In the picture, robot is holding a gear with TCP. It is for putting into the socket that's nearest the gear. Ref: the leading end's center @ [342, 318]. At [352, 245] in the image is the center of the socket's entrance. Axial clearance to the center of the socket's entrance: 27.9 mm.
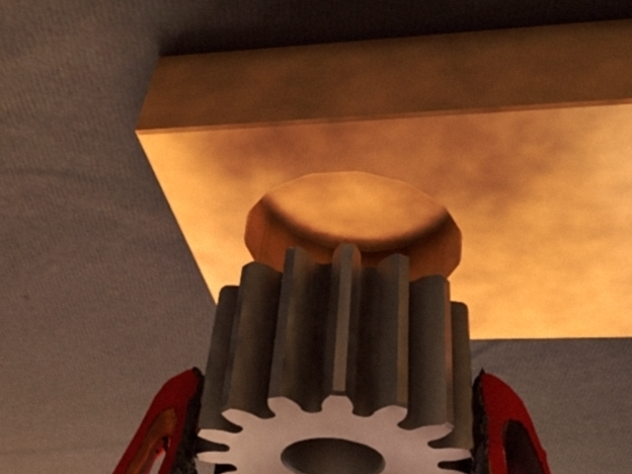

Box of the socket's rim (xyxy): [245, 171, 461, 306]
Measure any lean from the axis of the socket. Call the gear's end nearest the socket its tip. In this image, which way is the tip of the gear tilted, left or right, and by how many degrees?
Left, 2 degrees
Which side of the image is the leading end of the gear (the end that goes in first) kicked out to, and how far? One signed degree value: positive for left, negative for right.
2°
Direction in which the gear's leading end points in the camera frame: [0.07, -0.76, 0.64]
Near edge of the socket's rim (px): [359, 171]
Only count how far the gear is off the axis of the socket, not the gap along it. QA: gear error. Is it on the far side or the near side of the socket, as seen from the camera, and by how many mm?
Near side, 16 mm
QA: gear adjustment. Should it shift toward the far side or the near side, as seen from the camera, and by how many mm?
Far side, 16 mm
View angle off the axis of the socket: 52 degrees
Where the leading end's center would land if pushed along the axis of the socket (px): [354, 193]
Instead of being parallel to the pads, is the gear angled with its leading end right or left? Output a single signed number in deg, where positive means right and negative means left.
0
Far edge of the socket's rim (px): [346, 306]
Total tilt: 2 degrees
